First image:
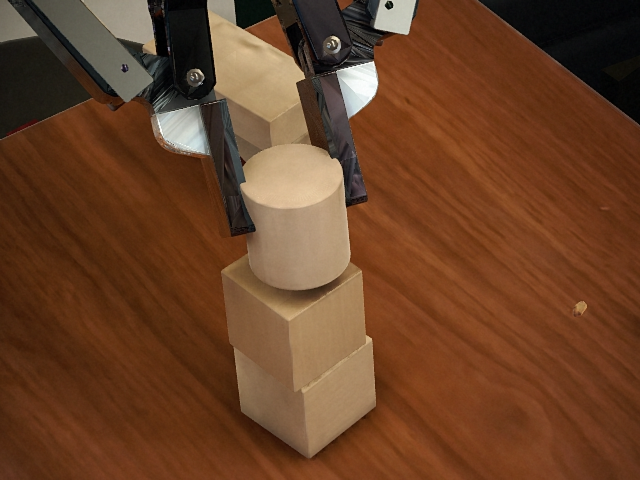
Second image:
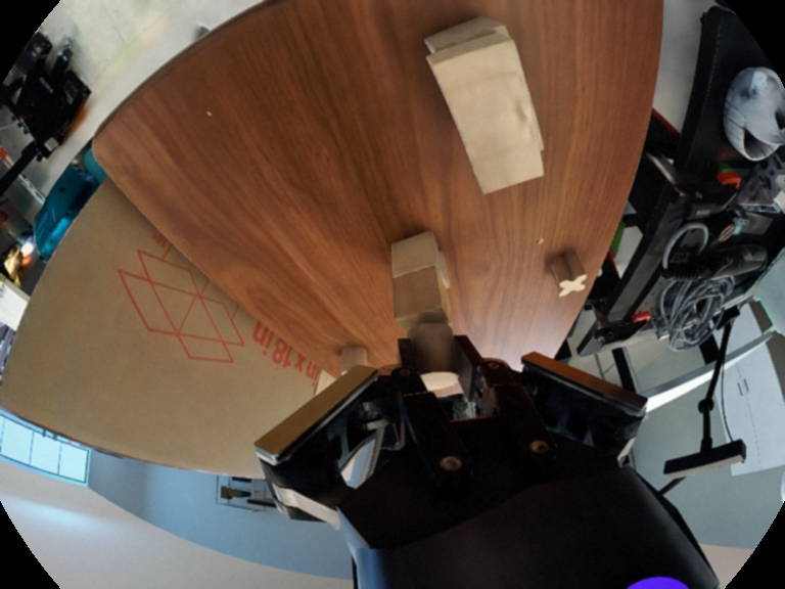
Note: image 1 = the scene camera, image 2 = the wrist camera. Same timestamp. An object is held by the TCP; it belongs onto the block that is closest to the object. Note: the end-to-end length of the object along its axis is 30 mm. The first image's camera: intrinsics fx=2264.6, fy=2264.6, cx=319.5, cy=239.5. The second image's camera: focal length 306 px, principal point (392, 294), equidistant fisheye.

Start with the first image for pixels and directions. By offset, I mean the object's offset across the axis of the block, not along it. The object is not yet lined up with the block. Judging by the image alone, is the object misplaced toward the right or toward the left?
Toward the right
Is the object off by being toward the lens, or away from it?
Toward the lens, 1.6 mm.
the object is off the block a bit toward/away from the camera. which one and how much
toward, 1.6 mm
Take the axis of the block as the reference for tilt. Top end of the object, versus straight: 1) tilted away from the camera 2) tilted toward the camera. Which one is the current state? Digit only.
1
